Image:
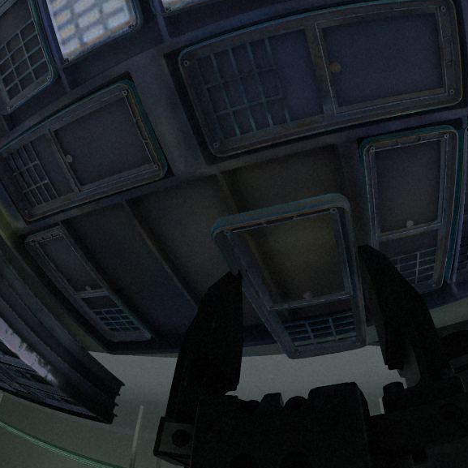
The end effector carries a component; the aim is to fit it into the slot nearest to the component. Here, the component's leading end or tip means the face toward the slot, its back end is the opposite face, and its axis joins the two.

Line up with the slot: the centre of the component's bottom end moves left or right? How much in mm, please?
Right, 3.8 mm

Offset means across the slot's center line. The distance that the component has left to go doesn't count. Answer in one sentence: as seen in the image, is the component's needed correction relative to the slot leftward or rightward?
Its needed correction is rightward.

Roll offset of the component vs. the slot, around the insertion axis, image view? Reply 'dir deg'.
cw 2

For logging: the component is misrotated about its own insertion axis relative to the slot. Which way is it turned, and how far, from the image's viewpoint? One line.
clockwise 2 degrees

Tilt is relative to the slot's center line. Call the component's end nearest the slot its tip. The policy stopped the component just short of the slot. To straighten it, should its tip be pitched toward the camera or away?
Its tip should be pitched away from the camera.

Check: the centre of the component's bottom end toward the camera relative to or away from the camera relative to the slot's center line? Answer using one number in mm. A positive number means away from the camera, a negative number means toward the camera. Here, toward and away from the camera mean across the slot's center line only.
-3.1

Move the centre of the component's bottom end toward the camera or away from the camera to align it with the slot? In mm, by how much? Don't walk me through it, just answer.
Away, 3.1 mm

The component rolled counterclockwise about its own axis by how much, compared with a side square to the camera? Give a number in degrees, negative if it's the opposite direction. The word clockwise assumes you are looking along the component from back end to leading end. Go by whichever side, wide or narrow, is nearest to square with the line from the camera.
8
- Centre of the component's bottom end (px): (308, 296)
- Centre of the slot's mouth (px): (311, 258)
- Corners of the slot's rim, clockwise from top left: (220, 172), (337, 140), (370, 311), (294, 327)
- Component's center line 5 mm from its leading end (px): (309, 304)
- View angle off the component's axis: 56°
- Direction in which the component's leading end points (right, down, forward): [-0.06, -0.61, 0.79]

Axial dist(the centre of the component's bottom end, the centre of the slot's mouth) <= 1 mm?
No
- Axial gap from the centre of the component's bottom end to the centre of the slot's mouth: 32.3 mm
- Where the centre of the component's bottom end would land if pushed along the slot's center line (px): (304, 255)
